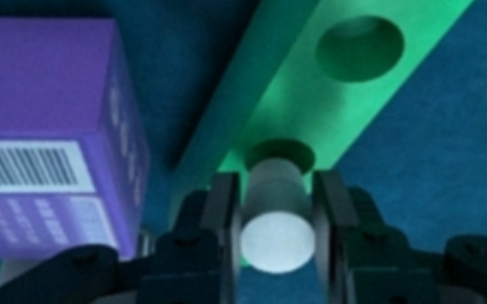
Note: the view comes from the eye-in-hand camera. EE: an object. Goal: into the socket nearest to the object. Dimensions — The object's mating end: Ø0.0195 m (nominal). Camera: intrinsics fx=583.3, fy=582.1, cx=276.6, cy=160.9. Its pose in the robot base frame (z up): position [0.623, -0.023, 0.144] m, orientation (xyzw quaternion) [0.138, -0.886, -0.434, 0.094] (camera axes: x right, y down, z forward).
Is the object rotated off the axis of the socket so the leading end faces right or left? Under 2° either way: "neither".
neither

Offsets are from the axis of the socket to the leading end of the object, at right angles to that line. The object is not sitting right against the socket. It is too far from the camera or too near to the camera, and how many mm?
Too far from the camera, by 3.4 mm.

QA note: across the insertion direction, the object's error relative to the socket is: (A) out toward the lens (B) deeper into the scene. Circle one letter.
B

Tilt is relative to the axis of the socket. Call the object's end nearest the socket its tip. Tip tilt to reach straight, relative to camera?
22.1° toward the camera.

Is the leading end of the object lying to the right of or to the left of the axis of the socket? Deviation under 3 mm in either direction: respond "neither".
neither

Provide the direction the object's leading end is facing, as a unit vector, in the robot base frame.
[-0.14, 0.35, -0.93]

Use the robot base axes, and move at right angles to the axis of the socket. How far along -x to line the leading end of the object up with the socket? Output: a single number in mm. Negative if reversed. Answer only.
0.4

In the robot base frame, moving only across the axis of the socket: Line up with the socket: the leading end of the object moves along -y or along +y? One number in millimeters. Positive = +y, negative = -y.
-3.8

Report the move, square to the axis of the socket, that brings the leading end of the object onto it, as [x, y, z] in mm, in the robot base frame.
[-0.4, -3.8, 0.0]
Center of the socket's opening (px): (279, 161)
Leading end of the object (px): (275, 181)
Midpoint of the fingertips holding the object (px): (277, 214)
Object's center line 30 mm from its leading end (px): (277, 243)
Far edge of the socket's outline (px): (280, 182)
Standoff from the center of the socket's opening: 4.9 mm
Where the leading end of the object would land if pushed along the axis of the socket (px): (274, 168)
